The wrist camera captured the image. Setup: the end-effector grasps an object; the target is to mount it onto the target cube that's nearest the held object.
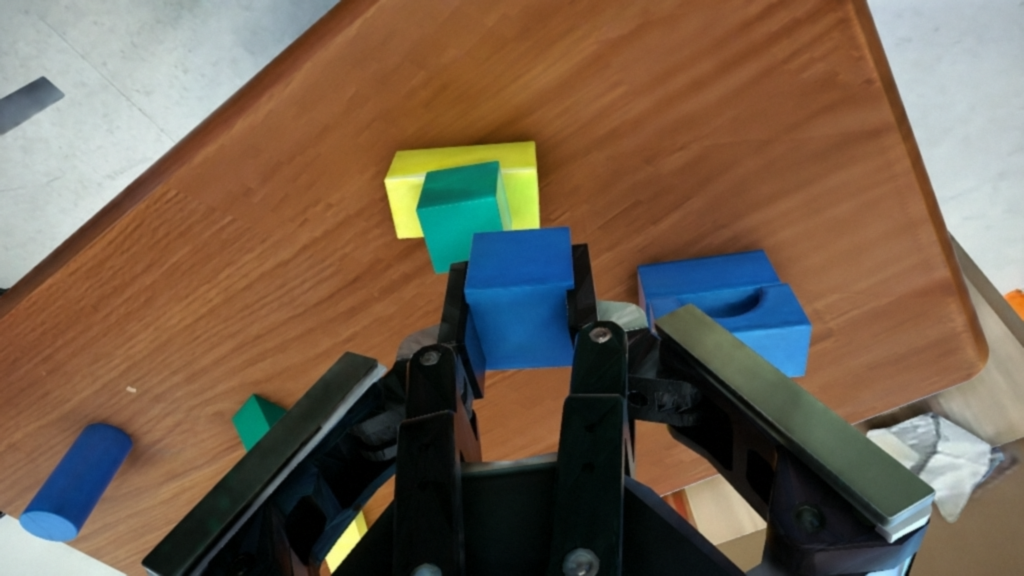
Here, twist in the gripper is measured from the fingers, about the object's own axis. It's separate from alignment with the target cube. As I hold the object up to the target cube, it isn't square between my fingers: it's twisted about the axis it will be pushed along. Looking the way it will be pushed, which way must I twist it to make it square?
Counterclockwise

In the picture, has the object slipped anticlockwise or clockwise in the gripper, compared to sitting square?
clockwise

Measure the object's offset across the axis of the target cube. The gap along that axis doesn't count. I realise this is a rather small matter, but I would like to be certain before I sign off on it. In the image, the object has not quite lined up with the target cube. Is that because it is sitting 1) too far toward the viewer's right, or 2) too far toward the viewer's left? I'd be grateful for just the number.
1

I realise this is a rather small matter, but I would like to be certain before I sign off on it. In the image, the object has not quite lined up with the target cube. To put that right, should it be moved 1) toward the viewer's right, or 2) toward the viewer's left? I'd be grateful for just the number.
2

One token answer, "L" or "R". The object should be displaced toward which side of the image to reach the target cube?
L

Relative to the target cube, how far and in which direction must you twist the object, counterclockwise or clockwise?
Twist it 4.6° counterclockwise.

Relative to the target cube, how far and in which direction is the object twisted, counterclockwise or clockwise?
It's twisted 4.6° clockwise.

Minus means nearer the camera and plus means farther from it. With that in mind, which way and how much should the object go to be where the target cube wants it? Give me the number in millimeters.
+11 mm

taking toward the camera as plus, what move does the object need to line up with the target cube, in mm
-11 mm
